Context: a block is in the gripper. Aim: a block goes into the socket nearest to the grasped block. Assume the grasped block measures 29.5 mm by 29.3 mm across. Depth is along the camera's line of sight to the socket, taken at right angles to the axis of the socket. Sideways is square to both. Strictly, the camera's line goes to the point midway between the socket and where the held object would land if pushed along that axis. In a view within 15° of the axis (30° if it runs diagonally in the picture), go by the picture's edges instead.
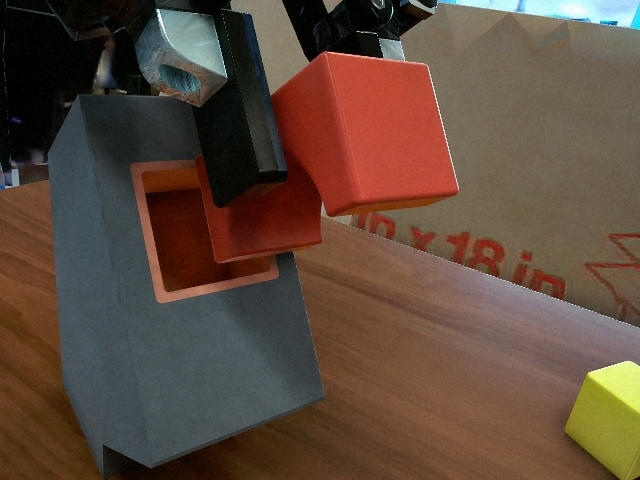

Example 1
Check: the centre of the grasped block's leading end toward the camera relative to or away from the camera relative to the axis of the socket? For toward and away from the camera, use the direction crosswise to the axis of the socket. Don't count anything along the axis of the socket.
away
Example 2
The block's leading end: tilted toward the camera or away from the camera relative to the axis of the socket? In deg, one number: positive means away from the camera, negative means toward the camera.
-2
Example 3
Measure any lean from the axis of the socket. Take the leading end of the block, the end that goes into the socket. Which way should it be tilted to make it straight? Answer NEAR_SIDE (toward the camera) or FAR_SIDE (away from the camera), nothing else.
FAR_SIDE
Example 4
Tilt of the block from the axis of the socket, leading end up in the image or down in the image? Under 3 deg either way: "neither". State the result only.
neither
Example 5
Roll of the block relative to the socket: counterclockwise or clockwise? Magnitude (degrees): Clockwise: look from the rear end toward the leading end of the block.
clockwise, 1 deg
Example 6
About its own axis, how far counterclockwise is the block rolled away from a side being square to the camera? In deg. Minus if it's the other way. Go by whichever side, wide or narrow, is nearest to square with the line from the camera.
-20
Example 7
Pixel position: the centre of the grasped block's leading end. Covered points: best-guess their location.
(251, 206)
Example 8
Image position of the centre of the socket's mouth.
(209, 224)
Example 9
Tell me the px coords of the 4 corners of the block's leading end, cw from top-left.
(193, 157), (283, 155), (303, 250), (214, 264)
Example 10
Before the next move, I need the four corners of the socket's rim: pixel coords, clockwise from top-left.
(140, 171), (248, 164), (271, 271), (164, 292)
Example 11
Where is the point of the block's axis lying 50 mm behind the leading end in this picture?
(365, 144)
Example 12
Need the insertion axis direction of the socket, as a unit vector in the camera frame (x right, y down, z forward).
[-0.57, 0.18, 0.80]
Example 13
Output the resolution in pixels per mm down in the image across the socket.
3.7
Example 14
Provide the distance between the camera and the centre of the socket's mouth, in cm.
14.8 cm
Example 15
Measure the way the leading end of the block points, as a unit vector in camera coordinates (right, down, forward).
[-0.58, 0.21, 0.79]
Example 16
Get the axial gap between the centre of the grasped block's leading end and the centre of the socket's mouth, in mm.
1.4 mm
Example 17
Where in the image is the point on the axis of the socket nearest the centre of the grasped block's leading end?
(211, 223)
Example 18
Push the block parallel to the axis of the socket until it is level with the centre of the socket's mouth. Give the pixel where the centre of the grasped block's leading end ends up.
(248, 207)
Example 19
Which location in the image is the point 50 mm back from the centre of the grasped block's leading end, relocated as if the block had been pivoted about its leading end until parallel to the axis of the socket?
(362, 150)
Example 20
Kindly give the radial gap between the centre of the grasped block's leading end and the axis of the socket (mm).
13.4 mm
